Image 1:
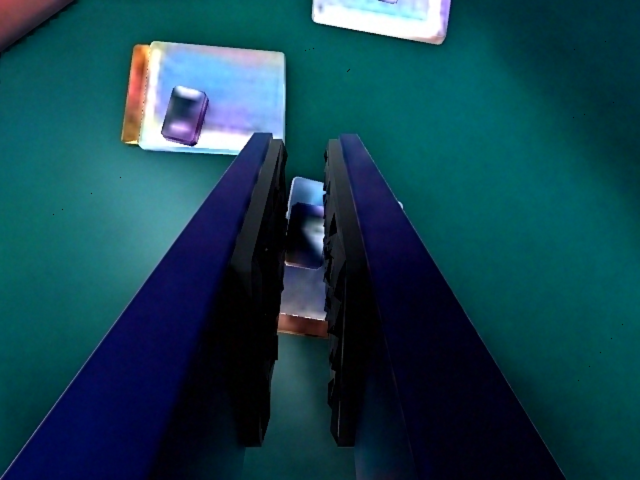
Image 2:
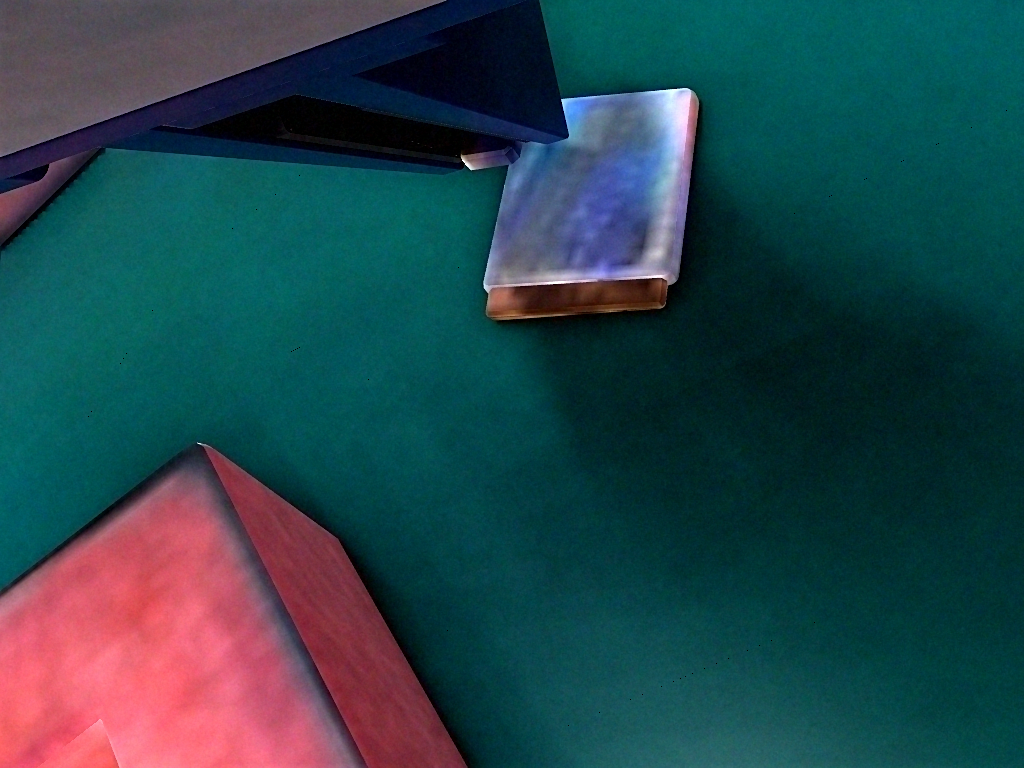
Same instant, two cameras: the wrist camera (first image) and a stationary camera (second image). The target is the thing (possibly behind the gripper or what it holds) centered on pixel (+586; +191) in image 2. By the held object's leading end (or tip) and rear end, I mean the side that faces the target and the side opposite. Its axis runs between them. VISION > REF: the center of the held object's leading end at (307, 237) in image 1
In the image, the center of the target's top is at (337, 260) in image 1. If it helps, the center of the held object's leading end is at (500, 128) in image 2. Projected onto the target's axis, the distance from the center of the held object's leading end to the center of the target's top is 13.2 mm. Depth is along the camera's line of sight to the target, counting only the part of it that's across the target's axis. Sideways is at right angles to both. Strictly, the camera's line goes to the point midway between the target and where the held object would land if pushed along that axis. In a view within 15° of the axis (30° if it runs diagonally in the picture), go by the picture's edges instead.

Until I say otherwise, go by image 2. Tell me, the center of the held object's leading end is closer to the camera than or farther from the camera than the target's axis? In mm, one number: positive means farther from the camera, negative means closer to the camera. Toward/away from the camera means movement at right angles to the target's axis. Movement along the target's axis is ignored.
7.3
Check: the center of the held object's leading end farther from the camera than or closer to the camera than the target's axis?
farther
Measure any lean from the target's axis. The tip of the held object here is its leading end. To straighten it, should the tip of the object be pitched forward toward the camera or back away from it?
The tip should be pitched back away from the camera.
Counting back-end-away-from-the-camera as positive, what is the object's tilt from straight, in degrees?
3 degrees
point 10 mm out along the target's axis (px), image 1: (342, 257)
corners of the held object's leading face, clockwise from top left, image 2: (483, 96), (535, 87), (518, 163), (465, 171)
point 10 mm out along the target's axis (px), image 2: (561, 151)
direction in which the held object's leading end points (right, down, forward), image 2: [0.43, 0.47, 0.77]
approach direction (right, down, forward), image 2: [0.40, 0.45, 0.80]
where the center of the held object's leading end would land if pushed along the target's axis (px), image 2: (535, 181)
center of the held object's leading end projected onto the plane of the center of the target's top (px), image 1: (304, 243)
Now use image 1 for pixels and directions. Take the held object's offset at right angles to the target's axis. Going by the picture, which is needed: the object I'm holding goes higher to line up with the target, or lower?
lower
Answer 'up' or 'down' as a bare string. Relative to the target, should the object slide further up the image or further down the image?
down
